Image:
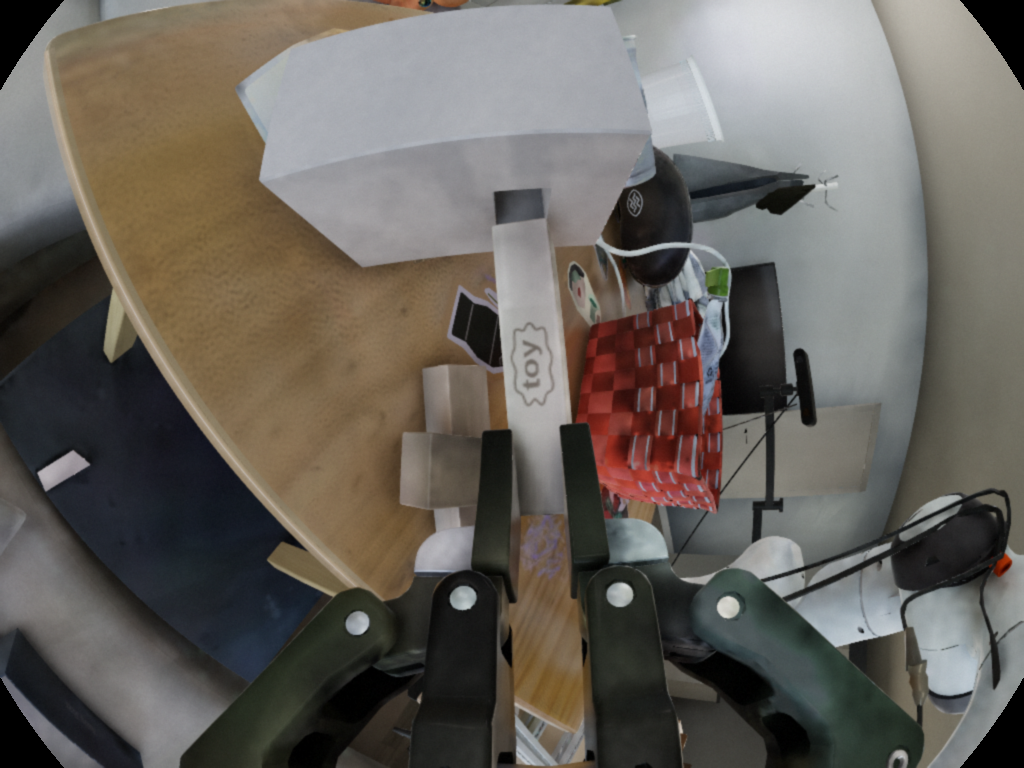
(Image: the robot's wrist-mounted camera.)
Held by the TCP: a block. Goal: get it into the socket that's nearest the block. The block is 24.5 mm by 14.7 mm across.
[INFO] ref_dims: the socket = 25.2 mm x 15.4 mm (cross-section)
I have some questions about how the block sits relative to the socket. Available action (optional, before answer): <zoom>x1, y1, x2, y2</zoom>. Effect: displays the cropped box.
<zoom>320, 120, 780, 580</zoom>
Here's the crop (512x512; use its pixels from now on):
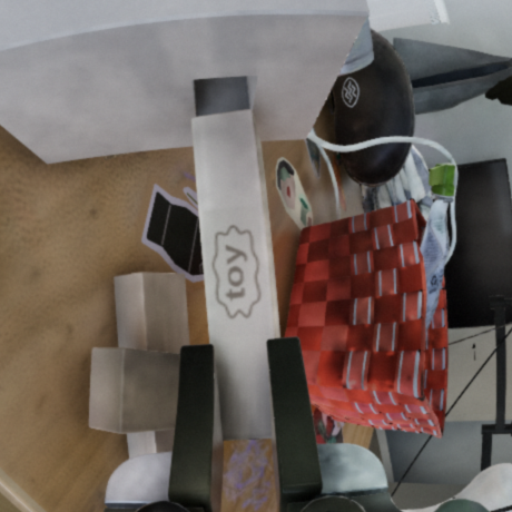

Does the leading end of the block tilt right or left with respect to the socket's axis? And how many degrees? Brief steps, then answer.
Leading end at (228, 130)
50 mm back along its center line: (247, 326)
If it were straight, that would be at (245, 326)
The difference has a component of 1.5 px right
At about 4.13 px/mm, that's 1.5 / 4.13 = 0.4 mm
Its tail end leans asin(0.4 / 50) = 0° that way
Answer: 0°

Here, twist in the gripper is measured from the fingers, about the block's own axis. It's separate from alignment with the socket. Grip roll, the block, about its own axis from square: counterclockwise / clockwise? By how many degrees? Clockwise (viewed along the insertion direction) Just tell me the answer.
Counterclockwise, 6°

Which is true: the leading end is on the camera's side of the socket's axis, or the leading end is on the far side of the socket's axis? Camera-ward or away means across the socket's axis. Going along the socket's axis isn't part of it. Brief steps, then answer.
Leading end at (228, 130), socket at (224, 100)
Gap along the axis ≈ 7.2 mm
Pushed straight in, it lands at (226, 105)
Its miss has a component of 5.2 px away from the camera
Scale that way ≈ 1.64 px/mm
Offset = 5.2 / 1.64 = 3.2 mm
Answer: Far side

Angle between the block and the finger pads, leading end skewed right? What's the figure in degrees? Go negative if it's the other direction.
-1

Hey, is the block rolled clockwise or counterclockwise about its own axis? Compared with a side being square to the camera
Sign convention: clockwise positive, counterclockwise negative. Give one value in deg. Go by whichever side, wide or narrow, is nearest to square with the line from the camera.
-6

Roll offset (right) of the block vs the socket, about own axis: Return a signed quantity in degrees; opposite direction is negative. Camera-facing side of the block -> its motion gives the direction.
-10

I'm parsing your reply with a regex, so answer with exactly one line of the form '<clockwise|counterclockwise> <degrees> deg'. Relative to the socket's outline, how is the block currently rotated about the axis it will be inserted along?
counterclockwise 10 deg

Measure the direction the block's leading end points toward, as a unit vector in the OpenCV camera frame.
[-0.09, -1.00, 0.03]
